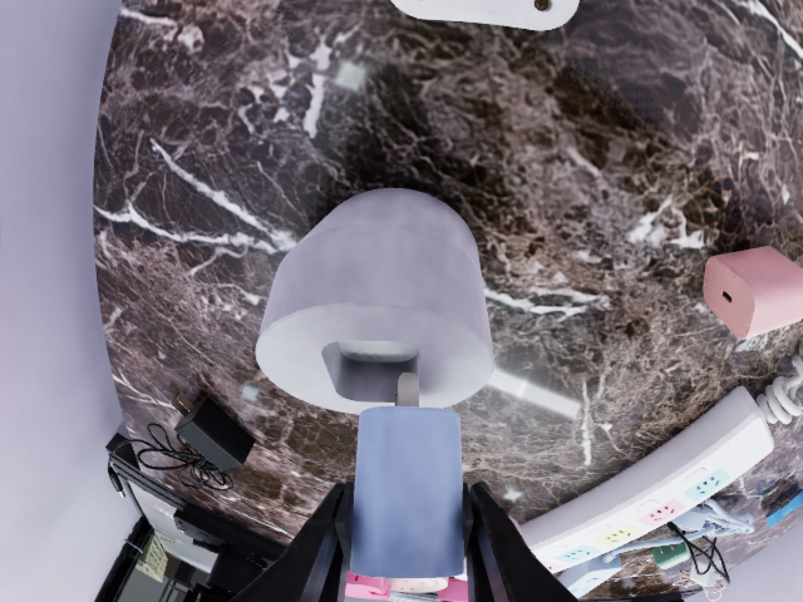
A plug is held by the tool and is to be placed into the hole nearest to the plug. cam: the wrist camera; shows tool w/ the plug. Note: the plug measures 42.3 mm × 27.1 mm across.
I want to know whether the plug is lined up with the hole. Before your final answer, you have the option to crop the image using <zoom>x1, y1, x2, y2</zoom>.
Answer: <zoom>230, 270, 550, 590</zoom>
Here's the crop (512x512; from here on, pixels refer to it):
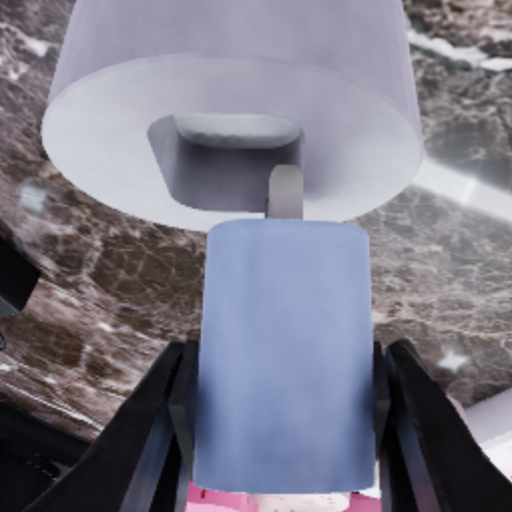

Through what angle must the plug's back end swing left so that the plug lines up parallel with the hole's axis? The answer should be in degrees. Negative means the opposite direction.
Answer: -0.5

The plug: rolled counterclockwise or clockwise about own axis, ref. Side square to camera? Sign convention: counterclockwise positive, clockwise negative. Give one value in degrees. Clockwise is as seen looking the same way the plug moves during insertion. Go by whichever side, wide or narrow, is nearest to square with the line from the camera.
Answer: -5.1

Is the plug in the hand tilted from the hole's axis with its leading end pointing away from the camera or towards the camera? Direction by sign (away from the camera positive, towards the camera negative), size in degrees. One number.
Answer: -1.3

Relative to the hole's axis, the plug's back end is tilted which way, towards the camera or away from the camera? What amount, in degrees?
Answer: 1.3 deg away

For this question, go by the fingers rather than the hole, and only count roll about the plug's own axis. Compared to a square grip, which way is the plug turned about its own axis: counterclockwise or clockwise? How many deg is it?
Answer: 5.4 deg clockwise

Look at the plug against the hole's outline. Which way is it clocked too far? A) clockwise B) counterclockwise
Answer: A
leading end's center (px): [283, 179]
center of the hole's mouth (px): [230, 171]
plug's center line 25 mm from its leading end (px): [280, 302]
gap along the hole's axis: 1.5 mm
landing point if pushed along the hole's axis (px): [283, 172]
